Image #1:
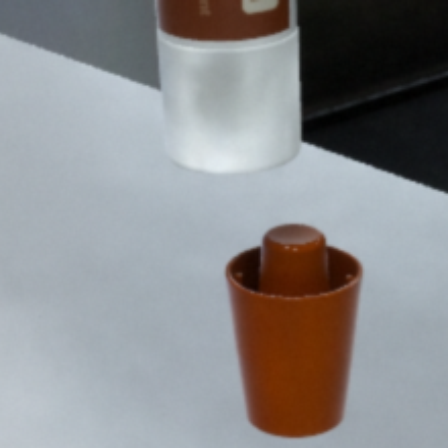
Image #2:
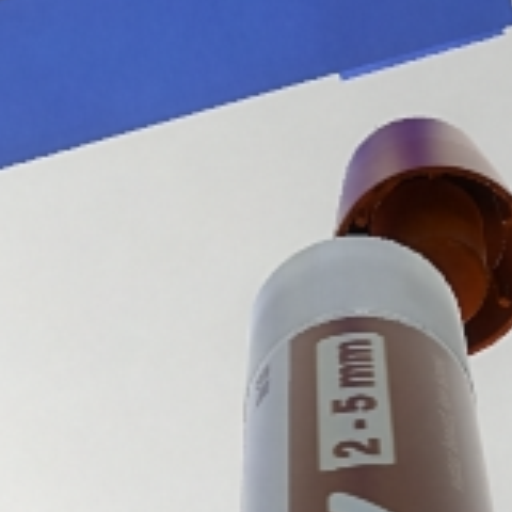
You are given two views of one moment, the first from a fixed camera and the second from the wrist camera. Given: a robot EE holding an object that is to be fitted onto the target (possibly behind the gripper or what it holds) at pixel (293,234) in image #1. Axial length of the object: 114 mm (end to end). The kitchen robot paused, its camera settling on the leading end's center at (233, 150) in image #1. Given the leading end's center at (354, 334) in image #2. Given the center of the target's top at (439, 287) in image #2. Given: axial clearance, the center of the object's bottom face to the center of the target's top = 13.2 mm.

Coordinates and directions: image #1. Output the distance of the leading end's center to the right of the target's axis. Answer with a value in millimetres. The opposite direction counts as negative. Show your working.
Leading end at (233, 150), target at (293, 234)
Gap along the axis ≈ 13.2 mm
Pushed straight on, it lands at (236, 243)
Its miss has a component of 57.3 px to the left
Scale that way ≈ 7.36 px/mm
Offset = 57.3 / 7.36 = 7.8 mm
Answer: -7.8
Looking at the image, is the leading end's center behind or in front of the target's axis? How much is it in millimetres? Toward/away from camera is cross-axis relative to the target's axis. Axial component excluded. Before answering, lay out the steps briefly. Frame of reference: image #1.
Image #1: leading end at (233, 150), target at (293, 234)
Image #2: leading end at (354, 334), target at (439, 287)
Let g be the gap along the axis, d the offset away from image #1's camera, and s the offset to the right in image #1
s ≈ -7.8 mm
In image #1 it looks 11.0 mm out along the axis: 0.92 g + 0.4 d + 0.01 s = 11.0
In image #2 it looks 2.2 mm out along the axis: 0.37 g - 0.72 d + 0.58 s = 2.2
Solving: g = 13.2 mm, d = -2.6 mm
Answer: 2.6 mm in front
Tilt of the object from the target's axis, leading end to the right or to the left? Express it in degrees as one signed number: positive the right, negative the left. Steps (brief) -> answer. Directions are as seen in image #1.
Leading end at (233, 150)
10 mm back along its center line: (230, 76)
If it were straight, that would be at (231, 76)
The difference has a component of 1.2 px to the left
At about 7.84 px/mm, that's 1.2 / 7.84 = 0.2 mm
Its rear end leans asin(0.2 / 10) = 1° that way, so its leading end points to the right
Answer: 1
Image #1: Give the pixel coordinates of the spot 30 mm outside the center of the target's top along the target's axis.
(291, 17)
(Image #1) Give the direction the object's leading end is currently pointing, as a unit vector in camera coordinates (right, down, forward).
[0.02, 0.87, 0.49]
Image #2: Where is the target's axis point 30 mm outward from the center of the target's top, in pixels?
(472, 428)
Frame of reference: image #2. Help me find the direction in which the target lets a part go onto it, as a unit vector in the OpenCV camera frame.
[-0.01, -0.42, 0.91]
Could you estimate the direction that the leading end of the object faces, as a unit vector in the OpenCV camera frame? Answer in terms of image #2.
[0.01, -0.44, 0.90]
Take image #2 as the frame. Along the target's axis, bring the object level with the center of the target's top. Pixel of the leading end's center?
(347, 278)
